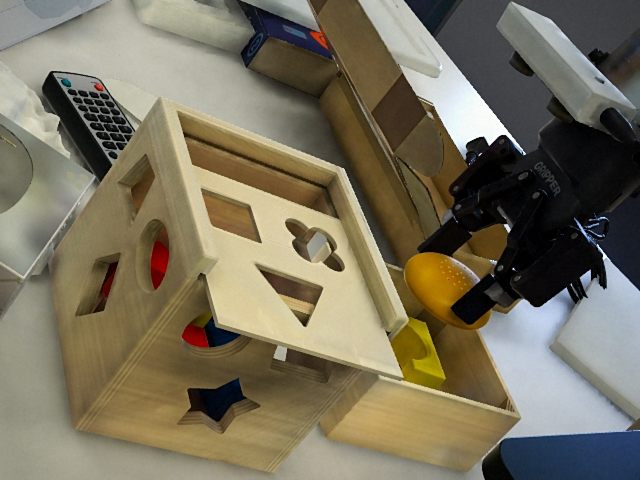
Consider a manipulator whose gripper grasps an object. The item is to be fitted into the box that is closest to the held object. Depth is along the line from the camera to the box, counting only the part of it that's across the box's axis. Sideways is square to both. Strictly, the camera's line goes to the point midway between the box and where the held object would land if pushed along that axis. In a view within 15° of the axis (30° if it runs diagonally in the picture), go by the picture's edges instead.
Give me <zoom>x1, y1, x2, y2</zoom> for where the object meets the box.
<zoom>280, 110, 570, 400</zoom>
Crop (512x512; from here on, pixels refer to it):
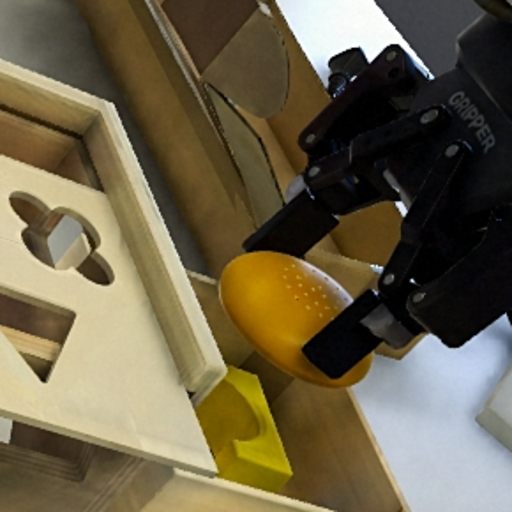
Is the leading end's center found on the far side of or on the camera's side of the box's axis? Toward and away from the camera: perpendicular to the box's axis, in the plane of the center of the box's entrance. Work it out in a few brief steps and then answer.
Leading end at [289, 328], box at [252, 386]
Gap along the axis ≈ 18.6 mm
Pushed straight in, it lands at [262, 359]
Its miss has a component of 27.1 px away from the camera
Scale that way ≈ 1.11 px/mm
Offset = 27.1 / 1.11 = 24.4 mm
Answer: far side
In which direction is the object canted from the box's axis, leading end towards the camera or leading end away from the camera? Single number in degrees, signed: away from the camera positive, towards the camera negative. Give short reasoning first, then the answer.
Leading end at [289, 328]
20 mm back along its center line: [316, 293]
If it were straight, that would be at [319, 295]
The difference has a component of 0.9 px towards the camera
At about 1.02 px/mm, that's 0.9 / 1.02 = 0.9 mm
Its upper end leans asin(0.9 / 20) = 3° that way, so its leading end points away from the camera
Answer: 3
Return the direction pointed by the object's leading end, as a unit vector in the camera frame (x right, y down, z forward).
[-0.50, 0.72, 0.48]
